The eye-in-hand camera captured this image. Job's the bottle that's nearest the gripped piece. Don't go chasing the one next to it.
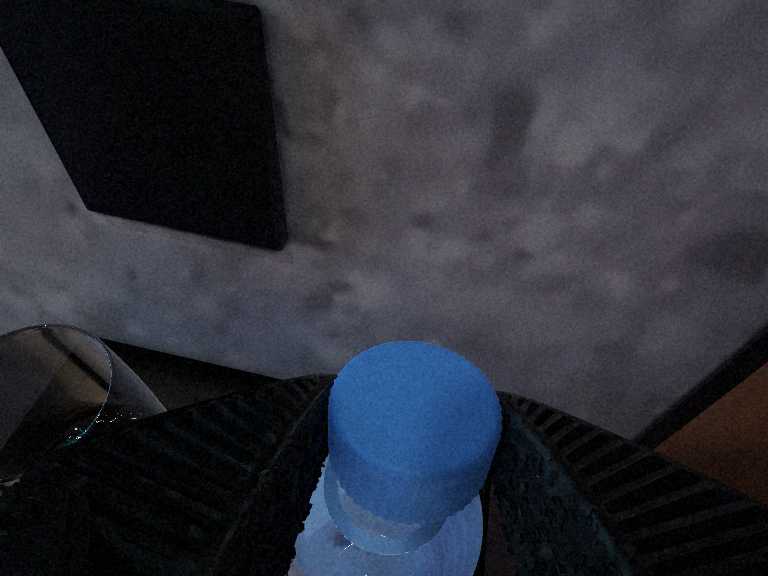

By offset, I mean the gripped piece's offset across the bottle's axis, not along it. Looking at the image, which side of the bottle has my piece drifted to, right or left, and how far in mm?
Right, 2 mm
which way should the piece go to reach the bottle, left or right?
left
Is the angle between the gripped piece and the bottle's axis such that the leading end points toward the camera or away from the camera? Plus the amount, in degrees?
14° toward
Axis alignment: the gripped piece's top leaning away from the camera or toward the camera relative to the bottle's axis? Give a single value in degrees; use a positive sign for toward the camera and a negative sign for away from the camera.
-14
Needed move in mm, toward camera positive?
-3 mm
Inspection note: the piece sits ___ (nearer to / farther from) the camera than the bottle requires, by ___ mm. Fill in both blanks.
Nearer to, 3 mm
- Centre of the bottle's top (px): (391, 467)
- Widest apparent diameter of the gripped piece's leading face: 162 px
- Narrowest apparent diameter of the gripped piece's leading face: 137 px
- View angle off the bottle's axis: 19°
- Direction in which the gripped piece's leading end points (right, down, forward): [-0.07, 0.79, 0.61]
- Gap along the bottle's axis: 23 mm
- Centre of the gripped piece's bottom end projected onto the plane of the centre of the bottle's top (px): (398, 483)
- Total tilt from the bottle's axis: 14°
